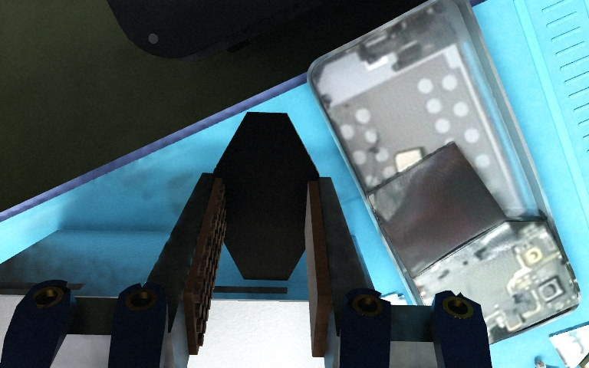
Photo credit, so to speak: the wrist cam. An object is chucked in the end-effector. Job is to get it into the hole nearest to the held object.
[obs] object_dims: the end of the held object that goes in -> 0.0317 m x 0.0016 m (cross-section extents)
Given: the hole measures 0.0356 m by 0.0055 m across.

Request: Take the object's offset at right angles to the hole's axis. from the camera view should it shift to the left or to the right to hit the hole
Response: to the left

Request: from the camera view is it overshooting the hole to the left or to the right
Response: to the right

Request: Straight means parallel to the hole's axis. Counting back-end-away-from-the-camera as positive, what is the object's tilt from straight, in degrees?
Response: -16 degrees

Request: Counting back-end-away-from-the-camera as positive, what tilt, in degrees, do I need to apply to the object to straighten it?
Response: 16 degrees
